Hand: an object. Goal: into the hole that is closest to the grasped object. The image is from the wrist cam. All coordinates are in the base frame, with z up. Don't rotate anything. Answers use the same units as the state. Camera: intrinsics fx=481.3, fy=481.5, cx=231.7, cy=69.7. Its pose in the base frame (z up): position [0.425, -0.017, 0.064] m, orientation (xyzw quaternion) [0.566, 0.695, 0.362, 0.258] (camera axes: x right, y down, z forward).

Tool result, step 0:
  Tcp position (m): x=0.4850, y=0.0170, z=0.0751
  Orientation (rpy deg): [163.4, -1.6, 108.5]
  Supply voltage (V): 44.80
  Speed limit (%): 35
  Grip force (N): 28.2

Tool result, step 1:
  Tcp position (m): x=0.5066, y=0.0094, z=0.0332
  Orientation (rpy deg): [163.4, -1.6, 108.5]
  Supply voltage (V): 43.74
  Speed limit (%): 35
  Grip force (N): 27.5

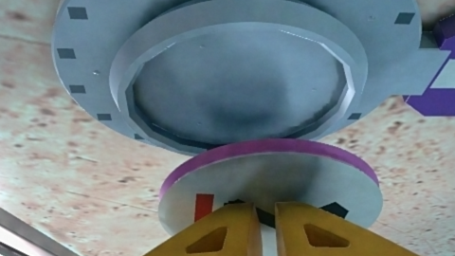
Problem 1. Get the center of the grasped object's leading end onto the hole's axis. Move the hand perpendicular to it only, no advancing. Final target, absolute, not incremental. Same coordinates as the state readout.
x=0.5003, y=0.0035, z=0.0332
